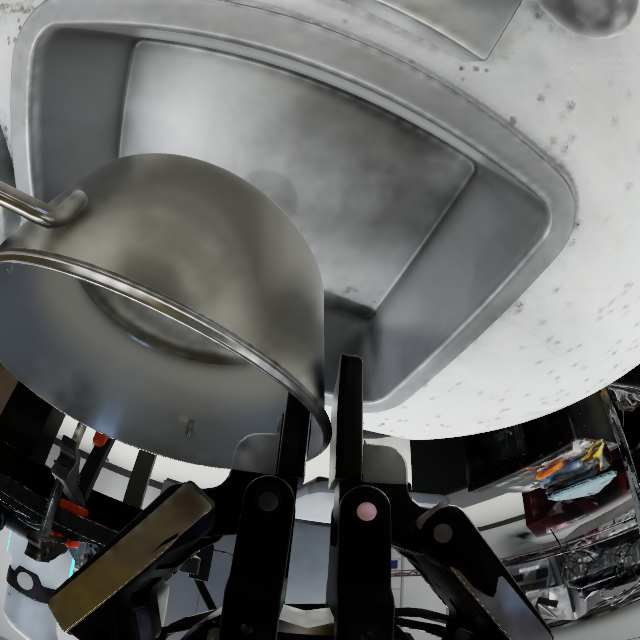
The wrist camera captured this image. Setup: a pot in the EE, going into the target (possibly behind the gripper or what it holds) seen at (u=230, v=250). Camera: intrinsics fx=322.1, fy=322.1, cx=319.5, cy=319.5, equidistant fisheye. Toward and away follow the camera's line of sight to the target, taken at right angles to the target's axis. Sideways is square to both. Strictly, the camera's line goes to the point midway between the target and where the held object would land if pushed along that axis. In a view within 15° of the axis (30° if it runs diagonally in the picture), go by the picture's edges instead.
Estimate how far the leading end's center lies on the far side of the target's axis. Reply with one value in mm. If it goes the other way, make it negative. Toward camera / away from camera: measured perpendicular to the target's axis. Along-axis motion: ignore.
16.3
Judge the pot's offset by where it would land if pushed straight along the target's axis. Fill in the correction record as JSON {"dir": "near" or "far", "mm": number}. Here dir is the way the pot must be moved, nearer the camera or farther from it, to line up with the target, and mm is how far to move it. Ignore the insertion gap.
{"dir": "near", "mm": 16.3}
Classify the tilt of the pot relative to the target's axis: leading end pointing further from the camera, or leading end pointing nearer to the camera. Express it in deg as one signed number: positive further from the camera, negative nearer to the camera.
-4
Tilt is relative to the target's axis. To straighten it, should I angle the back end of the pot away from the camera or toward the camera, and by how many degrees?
Toward the camera, 4 degrees
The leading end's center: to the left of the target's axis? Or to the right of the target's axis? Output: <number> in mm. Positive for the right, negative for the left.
-11.5
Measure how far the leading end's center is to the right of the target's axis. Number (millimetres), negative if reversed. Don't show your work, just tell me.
-11.5
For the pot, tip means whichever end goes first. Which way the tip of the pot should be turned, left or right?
It should be turned to the right.
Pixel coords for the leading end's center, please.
x=185, y=275
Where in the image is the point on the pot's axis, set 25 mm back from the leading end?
x=163, y=321
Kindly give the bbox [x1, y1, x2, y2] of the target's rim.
[34, 25, 563, 405]
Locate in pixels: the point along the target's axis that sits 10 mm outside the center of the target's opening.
x=223, y=265
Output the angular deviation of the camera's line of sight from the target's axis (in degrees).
39
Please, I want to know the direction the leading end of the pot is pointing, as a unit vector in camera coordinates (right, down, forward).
[0.08, -0.77, 0.64]
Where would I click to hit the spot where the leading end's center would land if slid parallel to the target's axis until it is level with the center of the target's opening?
x=193, y=262
